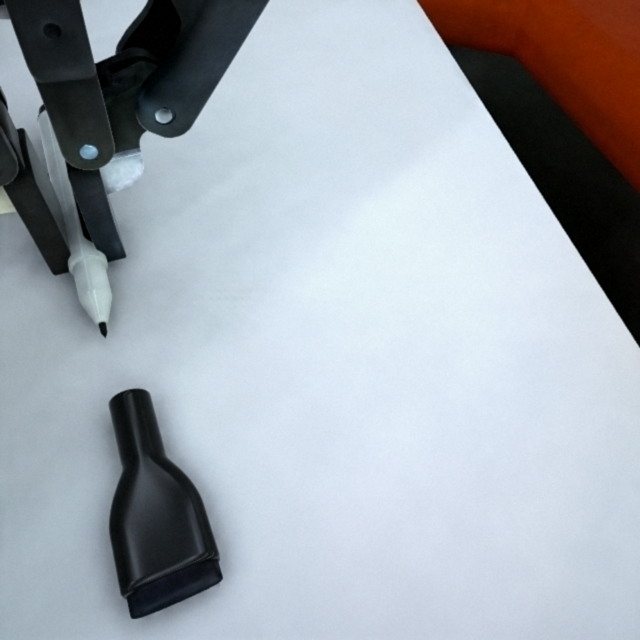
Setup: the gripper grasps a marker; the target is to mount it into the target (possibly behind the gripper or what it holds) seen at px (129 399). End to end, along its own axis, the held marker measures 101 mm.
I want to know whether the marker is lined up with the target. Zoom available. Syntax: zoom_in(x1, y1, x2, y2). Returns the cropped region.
zoom_in(10, 240, 210, 440)
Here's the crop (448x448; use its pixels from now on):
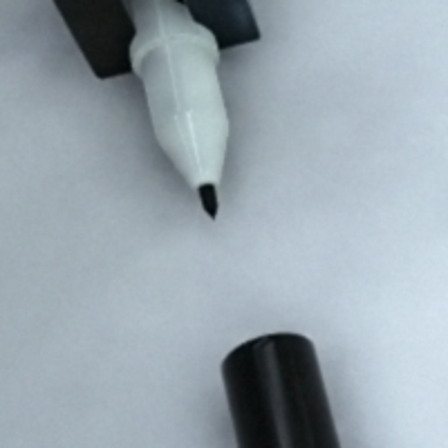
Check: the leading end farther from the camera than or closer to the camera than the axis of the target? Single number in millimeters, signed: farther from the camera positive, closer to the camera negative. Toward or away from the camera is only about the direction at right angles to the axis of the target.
+3
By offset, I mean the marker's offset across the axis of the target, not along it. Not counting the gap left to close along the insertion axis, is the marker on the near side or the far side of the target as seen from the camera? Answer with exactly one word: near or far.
far
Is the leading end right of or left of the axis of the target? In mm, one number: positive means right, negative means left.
-2
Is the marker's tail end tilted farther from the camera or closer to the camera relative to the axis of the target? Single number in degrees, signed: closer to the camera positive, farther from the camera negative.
+3
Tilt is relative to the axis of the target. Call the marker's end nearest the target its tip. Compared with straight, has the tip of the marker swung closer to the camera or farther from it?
farther
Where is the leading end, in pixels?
(214, 220)
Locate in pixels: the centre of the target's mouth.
(267, 356)
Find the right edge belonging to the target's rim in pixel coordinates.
(308, 345)
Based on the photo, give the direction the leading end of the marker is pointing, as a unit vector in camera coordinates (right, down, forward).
[0.39, 0.80, -0.46]
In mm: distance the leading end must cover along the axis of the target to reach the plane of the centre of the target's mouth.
22 mm
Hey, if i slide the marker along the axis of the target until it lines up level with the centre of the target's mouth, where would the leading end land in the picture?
(249, 375)
